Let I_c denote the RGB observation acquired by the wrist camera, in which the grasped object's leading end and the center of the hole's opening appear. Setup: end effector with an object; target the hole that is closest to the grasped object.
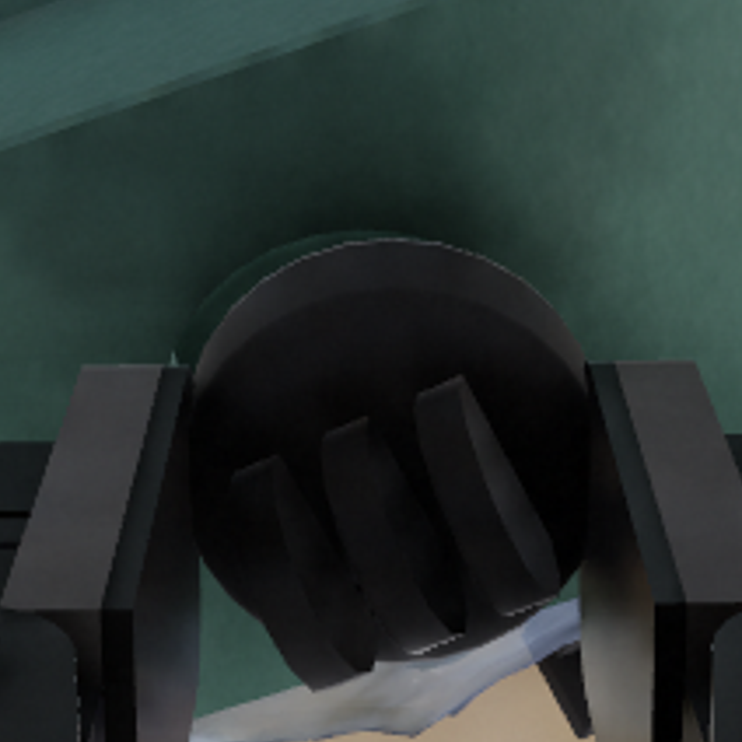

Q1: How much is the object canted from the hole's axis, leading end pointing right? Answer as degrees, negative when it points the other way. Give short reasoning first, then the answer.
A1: Leading end at [392, 418]
20 mm back along its center line: [396, 592]
If it were straight, that would be at [406, 593]
The difference has a component of 10.3 px left
At about 17.18 px/mm, that's 10.3 / 17.18 = 0.6 mm
Its rear end leans asin(0.6 / 20) = 2° that way, so its leading end points right
Answer: 2
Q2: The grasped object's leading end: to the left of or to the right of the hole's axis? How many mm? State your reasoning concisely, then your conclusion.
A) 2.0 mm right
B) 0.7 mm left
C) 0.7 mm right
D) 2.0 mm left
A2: Leading end at [392, 418], hole at [361, 407]
Gap along the axis ≈ 10.6 mm
Pushed straight in, it lands at [385, 340]
Its miss has a component of 29.1 px right
Scale that way ≈ 14.27 px/mm
Offset = 29.1 / 14.27 = 2.0 mm
Answer: A
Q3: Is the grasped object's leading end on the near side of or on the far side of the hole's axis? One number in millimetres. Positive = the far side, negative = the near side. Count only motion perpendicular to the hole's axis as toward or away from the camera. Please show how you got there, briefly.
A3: Leading end at [392, 418], hole at [361, 407]
Gap along the axis ≈ 10.6 mm
Pushed straight in, it lands at [385, 340]
Its miss has a component of 64.4 px to the near side
Scale that way ≈ 12.51 px/mm
Offset = 64.4 / 12.51 = 5.1 mm
Answer: -5.1
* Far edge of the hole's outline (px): [373, 573]
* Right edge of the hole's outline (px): [558, 392]
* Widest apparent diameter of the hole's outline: 393 px
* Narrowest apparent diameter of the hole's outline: 340 px
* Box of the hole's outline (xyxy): [164, 230, 556, 572]
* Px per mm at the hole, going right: 14.2
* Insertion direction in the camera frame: [-0.04, -0.39, 0.92]
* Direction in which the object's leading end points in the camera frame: [-0.01, -0.38, 0.92]
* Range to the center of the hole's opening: 17.6 cm
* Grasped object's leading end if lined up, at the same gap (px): [366, 487]
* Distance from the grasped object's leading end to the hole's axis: 5.5 mm
